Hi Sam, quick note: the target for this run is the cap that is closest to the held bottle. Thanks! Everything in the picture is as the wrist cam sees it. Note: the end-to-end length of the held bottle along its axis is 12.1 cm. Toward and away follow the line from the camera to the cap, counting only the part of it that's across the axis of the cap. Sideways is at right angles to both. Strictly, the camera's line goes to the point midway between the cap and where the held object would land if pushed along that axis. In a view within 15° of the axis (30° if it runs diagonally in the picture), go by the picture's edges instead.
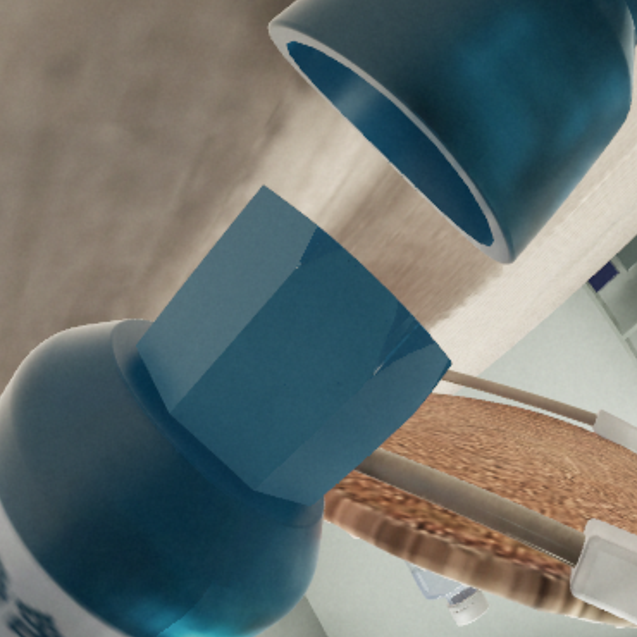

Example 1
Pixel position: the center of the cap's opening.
(393, 140)
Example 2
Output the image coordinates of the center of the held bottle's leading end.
(361, 269)
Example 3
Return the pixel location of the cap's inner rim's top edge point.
(287, 50)
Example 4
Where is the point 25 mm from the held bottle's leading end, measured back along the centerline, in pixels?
(198, 444)
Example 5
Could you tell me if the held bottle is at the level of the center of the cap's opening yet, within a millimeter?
no
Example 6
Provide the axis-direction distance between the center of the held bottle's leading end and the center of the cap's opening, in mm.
11.5 mm
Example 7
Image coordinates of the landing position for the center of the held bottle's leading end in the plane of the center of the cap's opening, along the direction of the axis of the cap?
(446, 191)
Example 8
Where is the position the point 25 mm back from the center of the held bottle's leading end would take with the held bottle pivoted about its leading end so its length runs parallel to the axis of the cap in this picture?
(190, 424)
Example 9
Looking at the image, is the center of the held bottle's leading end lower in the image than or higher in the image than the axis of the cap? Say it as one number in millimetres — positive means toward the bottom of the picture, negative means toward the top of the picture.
+6.5
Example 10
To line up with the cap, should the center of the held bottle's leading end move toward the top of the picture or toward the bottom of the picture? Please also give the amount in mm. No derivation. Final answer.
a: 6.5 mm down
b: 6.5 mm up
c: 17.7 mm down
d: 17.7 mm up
b
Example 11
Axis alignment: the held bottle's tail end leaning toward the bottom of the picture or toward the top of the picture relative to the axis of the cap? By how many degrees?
down, 5 deg
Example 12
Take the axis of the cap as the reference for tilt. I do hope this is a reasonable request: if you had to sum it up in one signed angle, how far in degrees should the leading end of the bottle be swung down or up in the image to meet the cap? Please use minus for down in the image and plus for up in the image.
-5°
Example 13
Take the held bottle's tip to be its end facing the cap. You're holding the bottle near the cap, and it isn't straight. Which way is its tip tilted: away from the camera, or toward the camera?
away
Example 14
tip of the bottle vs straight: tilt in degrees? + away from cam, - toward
+5°
